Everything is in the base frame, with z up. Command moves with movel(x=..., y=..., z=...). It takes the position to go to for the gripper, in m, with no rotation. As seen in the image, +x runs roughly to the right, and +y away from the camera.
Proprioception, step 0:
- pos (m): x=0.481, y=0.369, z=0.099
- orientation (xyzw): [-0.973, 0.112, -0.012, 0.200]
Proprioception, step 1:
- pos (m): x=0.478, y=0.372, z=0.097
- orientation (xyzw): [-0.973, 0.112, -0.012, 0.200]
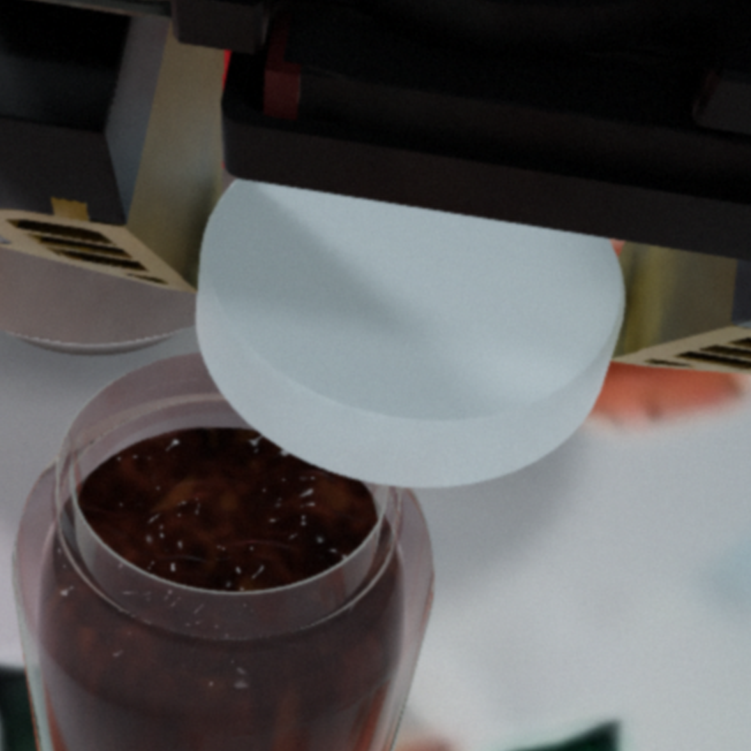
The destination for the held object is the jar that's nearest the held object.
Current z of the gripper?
0.097 m

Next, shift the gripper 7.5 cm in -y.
movel(x=0.478, y=0.297, z=0.097)

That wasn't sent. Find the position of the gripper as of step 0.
x=0.481, y=0.369, z=0.099
